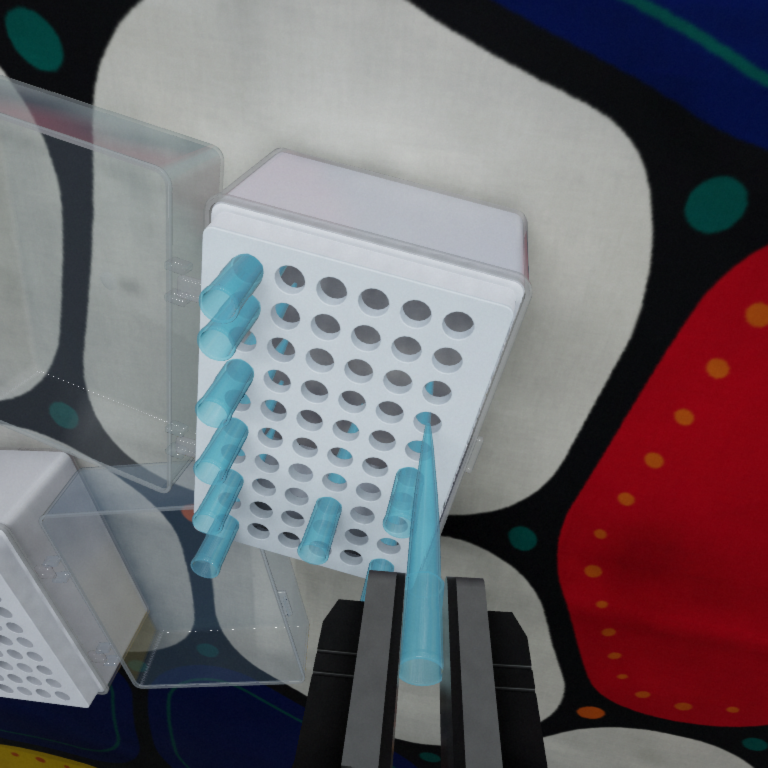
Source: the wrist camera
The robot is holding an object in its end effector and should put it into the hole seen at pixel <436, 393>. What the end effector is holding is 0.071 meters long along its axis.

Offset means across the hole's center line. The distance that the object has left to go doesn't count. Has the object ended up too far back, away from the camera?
Yes
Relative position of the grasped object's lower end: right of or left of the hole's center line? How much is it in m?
Left, 0.001 m
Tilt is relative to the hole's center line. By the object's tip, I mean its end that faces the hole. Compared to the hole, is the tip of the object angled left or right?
Left.
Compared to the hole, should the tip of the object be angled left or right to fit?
Right.
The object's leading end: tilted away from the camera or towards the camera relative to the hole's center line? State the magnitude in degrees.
Away, 1°
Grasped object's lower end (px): (428, 424)
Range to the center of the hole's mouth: 17.1 cm
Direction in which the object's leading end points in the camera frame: [0.07, -0.57, 0.82]
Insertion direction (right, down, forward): [0.18, -0.57, 0.80]
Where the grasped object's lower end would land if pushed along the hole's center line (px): (428, 421)
